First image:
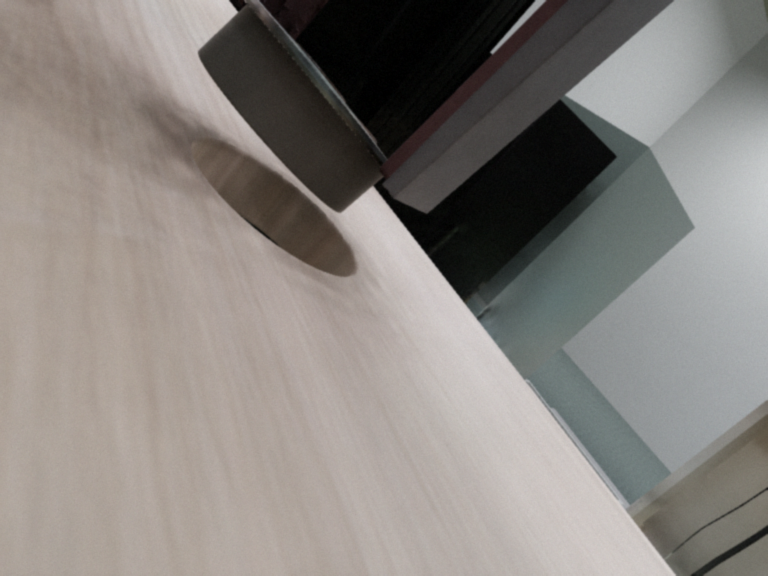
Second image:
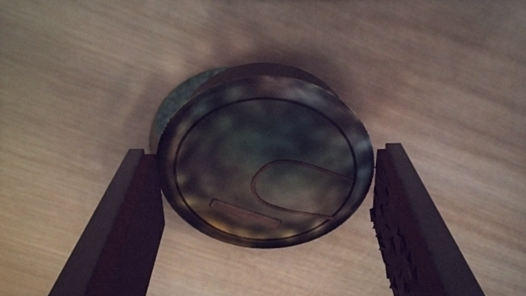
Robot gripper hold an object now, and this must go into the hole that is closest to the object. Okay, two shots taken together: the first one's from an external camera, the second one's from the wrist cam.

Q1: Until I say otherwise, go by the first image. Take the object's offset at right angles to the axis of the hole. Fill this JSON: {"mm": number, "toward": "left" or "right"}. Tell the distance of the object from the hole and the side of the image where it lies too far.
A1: {"mm": 10, "toward": "left"}

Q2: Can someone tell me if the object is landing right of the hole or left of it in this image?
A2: It's landing left of it.

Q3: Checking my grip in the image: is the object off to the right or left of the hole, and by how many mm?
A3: Left, 10 mm

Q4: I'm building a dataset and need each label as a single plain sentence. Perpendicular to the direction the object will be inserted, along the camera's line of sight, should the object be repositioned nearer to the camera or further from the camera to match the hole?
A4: It should be repositioned further from the camera.

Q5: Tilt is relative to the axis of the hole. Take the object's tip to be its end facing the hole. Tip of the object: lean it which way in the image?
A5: Right

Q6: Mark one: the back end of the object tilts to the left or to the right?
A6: right

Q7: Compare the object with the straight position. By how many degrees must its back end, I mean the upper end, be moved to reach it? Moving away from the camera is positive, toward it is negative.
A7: -6°

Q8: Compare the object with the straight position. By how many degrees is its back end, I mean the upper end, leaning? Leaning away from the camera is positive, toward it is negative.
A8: +6°
